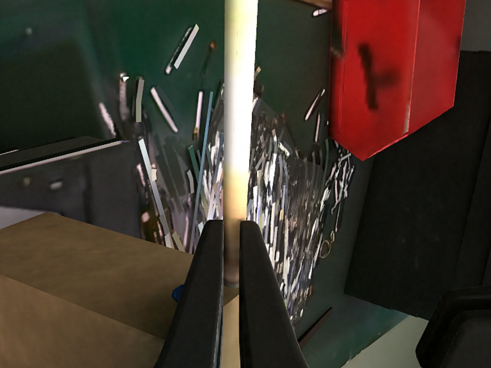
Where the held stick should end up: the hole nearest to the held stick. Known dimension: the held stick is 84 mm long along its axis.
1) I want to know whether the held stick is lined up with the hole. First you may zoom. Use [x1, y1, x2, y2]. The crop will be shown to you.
[120, 128, 360, 368]
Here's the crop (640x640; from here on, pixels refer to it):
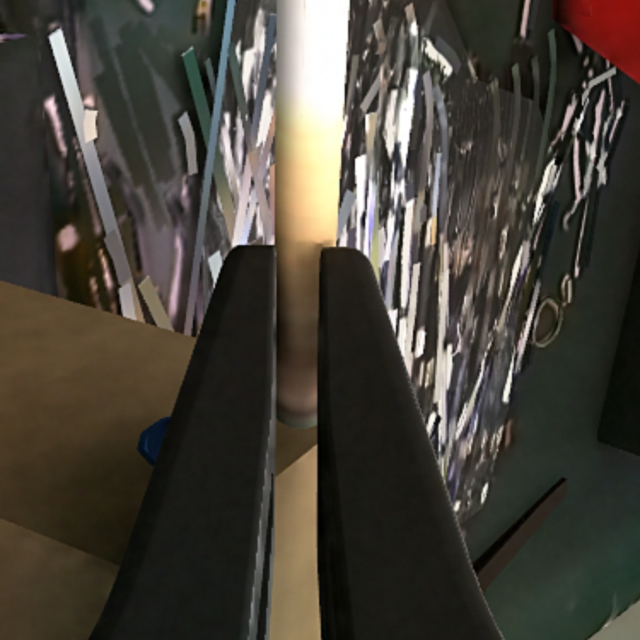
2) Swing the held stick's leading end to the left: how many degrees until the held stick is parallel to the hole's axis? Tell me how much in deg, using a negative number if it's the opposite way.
0
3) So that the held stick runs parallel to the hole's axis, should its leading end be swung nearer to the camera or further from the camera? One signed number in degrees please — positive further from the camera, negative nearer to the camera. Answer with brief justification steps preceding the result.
If it were straight, the held stick would be seen about 62° from end-on
It's seen about 37° from end-on
Its back end leans 62 - 37 = 25° nearer to the camera, so its leading end points further from the camera
Final answer: -25
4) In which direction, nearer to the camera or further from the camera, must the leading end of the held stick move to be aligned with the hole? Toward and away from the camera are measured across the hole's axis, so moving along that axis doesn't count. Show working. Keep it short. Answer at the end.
Leading end at (300, 405), hole at (202, 441)
Gap along the axis ≈ 3.9 mm
Pushed straight in, it lands at (299, 446)
Its miss has a component of 6.0 px nearer to the camera
Scale that way ≈ 5.87 px/mm
Offset = 6.0 / 5.87 = 1.0 mm
Final answer: further
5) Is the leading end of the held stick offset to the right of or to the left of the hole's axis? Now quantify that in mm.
8.3 mm right
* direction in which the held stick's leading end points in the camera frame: [-0.03, 0.72, 0.69]
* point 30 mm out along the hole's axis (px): (197, 108)
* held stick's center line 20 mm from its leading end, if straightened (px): (302, 184)
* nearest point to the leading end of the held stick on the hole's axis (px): (202, 401)
